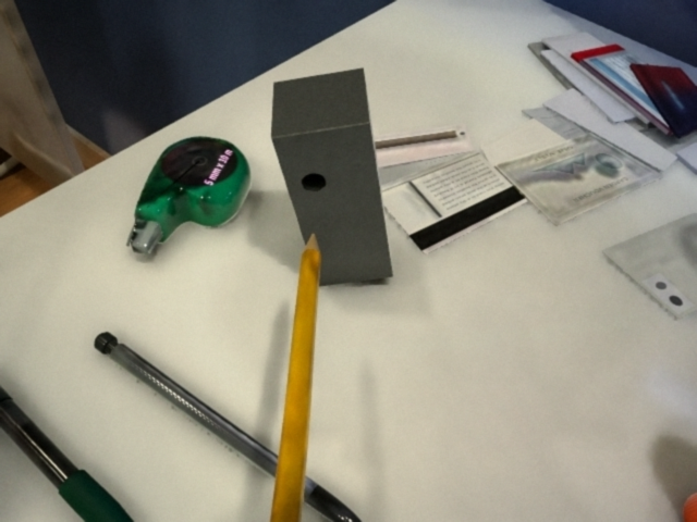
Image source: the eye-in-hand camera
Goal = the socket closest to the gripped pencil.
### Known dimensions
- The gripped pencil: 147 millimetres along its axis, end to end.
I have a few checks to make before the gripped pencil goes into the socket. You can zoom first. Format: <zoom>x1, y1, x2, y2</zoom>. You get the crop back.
<zoom>200, 120, 390, 310</zoom>
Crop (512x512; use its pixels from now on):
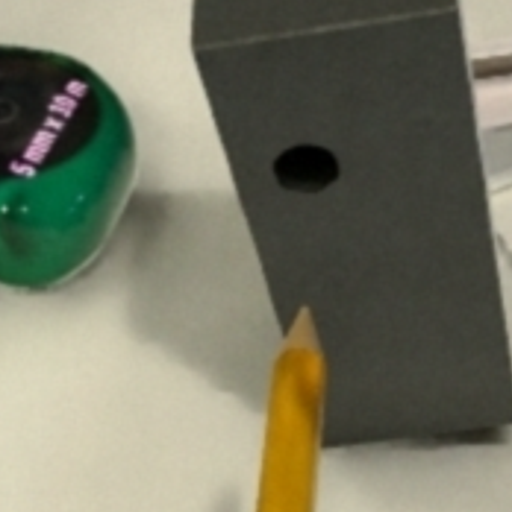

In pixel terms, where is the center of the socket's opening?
x=306, y=169

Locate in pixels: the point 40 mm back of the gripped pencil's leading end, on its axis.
x=287, y=495

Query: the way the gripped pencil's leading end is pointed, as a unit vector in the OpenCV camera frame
[0.01, -0.62, 0.79]

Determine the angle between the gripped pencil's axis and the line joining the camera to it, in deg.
36°

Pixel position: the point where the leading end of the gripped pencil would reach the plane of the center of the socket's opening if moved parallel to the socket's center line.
x=303, y=178

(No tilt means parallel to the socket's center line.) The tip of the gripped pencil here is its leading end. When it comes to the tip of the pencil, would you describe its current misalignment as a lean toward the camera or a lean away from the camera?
Away

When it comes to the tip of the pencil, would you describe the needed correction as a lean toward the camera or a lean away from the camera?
Toward

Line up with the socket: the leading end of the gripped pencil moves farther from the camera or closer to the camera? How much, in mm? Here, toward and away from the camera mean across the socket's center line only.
Closer, 2 mm

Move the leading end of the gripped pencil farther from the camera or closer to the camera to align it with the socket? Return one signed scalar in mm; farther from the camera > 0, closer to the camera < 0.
-2

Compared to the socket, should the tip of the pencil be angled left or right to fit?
Left.

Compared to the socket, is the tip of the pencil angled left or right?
Right.
